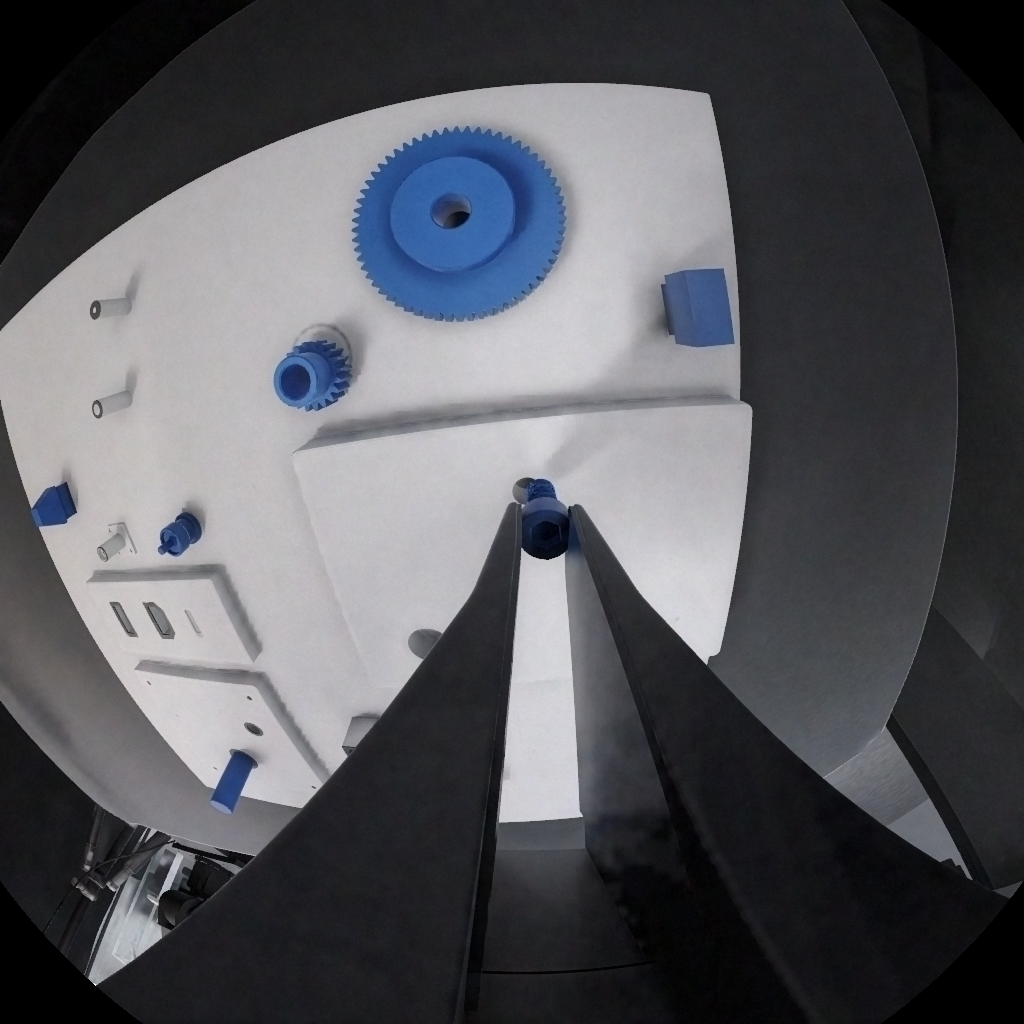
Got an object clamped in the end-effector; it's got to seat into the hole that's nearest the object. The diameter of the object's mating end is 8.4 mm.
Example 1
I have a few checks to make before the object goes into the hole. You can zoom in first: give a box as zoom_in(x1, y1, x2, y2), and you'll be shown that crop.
zoom_in(480, 440, 620, 580)
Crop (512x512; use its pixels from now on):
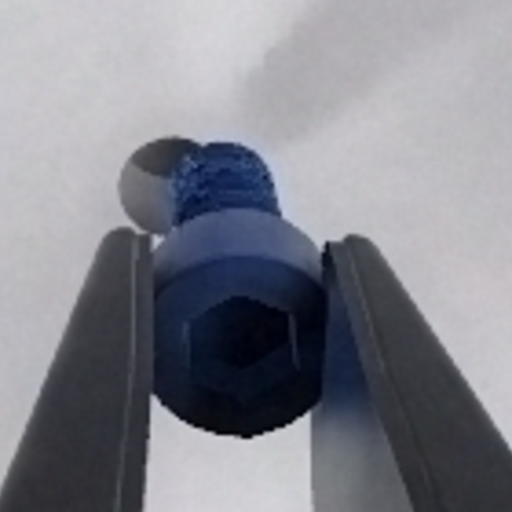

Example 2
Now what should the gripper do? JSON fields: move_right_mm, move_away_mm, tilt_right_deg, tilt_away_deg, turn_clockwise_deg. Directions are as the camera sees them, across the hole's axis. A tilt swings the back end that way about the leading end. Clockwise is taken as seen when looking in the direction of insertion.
{"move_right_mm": -3.8, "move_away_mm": 3.2, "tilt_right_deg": 1, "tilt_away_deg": 1, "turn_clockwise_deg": 0}

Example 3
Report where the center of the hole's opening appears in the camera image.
(172, 188)

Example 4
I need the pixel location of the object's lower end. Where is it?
(220, 188)

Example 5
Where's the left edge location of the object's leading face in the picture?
(167, 194)

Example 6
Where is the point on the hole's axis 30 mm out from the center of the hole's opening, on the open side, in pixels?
(185, 355)

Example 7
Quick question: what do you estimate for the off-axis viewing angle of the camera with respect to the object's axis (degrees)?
21°

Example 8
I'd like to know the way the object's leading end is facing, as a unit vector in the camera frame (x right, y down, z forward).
[0.02, -0.40, 0.92]

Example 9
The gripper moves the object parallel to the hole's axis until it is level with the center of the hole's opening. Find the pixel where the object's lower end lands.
(214, 148)

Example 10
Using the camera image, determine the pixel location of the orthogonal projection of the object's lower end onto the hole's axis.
(176, 231)

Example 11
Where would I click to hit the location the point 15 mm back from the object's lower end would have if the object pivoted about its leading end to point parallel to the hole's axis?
(232, 269)
